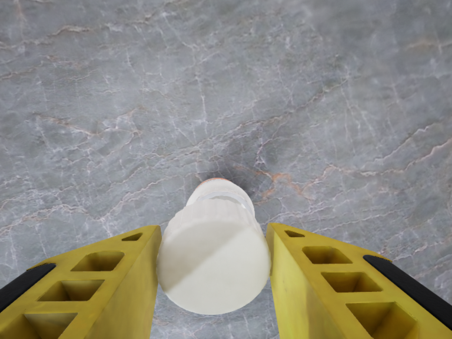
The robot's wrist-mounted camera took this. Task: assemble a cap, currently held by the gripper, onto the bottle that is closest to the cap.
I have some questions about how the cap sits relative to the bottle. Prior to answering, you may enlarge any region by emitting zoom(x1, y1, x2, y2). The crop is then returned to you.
zoom(140, 170, 300, 330)
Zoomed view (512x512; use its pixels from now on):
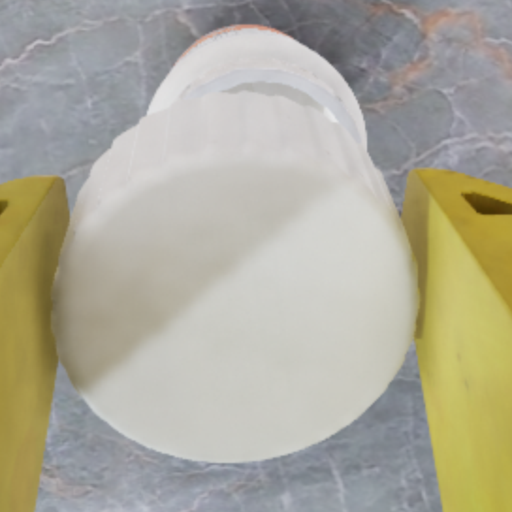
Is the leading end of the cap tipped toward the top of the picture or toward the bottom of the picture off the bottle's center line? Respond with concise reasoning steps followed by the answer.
Leading end at (235, 241)
10 mm back along its center line: (237, 289)
If it were straight, that would be at (235, 269)
The difference has a component of 21.9 px toward the bottom of the picture
At about 8.58 px/mm, that's 21.9 / 8.58 = 2.6 mm
Its rear end leans asin(2.6 / 10) = 15° that way, so its leading end points toward the top of the picture
Answer: Up
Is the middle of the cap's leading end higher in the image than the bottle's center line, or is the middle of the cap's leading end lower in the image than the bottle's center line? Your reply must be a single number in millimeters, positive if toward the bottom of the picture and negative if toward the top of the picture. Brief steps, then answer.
Leading end at (235, 241), bottle at (260, 176)
Gap along the axis ≈ 26.1 mm
Pushed straight on, it lands at (234, 189)
Its miss has a component of 13.3 px toward the bottom of the picture
Scale that way ≈ 6.09 px/mm
Offset = 13.3 / 6.09 = 2.2 mm
Answer: +2.2
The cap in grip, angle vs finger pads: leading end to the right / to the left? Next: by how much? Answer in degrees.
2° left
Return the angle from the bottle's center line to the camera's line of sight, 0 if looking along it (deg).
14
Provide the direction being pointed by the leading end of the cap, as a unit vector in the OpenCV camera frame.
[-0.08, -0.26, 0.96]
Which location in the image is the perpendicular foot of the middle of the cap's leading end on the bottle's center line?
(268, 223)
